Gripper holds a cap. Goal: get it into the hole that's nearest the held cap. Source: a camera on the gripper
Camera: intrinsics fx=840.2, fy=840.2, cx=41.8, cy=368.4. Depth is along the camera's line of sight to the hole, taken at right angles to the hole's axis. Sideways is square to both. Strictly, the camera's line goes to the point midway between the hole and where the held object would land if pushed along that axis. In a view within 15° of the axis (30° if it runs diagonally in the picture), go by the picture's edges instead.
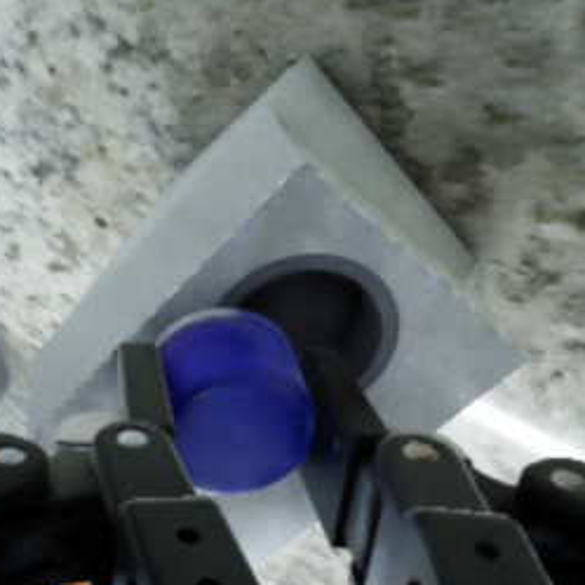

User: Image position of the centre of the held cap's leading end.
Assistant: [218, 373]
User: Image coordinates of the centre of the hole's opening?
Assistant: [300, 341]
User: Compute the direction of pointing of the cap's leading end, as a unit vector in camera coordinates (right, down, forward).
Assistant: [0.05, -0.52, 0.85]
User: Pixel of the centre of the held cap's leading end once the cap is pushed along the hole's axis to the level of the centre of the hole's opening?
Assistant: [216, 368]
